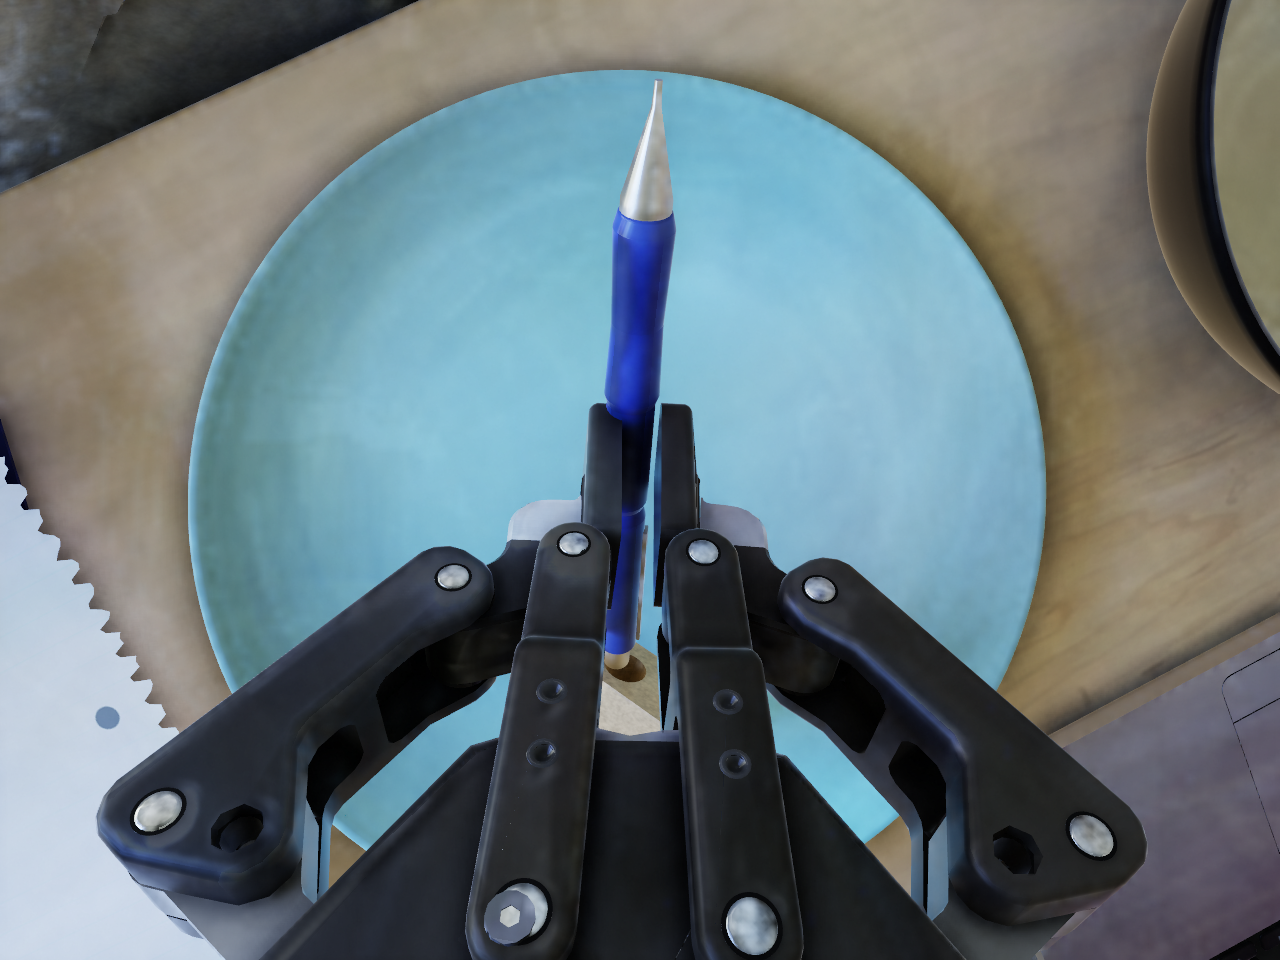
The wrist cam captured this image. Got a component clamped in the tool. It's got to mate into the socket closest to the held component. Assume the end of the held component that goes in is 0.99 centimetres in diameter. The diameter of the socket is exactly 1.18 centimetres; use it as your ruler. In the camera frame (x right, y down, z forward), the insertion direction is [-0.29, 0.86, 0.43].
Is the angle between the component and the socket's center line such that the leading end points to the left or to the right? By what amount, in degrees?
9.6° right

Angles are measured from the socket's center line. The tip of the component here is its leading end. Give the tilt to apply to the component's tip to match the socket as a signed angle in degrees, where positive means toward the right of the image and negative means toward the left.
-9.6°

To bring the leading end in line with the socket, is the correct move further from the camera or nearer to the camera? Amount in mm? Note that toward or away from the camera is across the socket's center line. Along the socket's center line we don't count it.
0.8 mm further

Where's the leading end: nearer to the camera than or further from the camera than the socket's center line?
nearer

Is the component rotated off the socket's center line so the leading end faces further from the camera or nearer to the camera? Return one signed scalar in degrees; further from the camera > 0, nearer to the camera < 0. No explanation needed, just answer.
17.4

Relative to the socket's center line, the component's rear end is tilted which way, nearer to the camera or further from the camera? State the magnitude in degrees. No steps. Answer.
17.4° nearer

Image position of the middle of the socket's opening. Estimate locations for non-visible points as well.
[625, 667]

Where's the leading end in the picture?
[616, 660]

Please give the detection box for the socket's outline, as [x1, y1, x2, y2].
[604, 652, 646, 682]

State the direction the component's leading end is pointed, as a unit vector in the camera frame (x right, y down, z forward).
[-0.06, 0.75, 0.66]

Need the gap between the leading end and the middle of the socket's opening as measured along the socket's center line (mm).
1.6

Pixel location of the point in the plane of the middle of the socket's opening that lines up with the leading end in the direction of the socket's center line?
[614, 665]

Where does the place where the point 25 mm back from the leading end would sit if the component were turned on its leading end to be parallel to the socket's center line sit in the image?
[643, 585]
